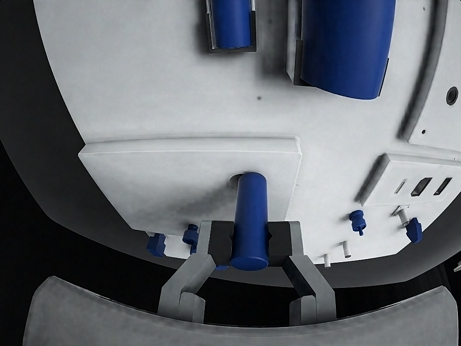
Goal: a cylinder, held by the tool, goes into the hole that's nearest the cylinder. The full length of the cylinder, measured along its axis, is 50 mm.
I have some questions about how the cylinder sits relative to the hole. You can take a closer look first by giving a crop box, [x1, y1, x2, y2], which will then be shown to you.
[200, 170, 340, 310]
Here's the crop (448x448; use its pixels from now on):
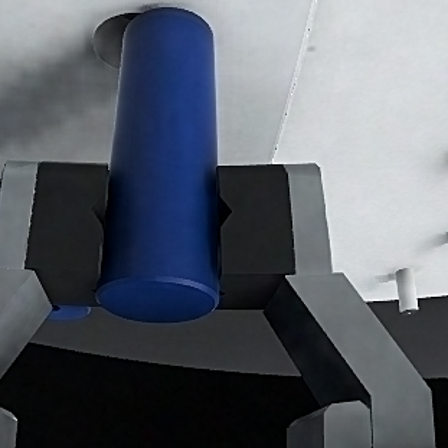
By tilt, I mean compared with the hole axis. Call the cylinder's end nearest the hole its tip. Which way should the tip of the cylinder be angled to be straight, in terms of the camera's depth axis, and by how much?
Toward the camera, 4°
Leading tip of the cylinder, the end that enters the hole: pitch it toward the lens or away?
Toward the lens
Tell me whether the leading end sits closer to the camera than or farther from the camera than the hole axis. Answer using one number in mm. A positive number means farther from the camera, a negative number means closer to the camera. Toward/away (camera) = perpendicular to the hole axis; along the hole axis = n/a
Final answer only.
-4.0
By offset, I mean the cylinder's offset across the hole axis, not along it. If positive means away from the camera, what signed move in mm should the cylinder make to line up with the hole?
+4.0 mm
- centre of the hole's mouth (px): (137, 44)
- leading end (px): (168, 39)
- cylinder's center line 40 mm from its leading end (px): (160, 239)
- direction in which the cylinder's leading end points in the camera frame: [0.10, -0.67, 0.74]
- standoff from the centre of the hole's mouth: 1.8 mm
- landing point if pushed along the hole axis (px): (168, 31)
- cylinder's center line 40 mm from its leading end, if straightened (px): (160, 247)
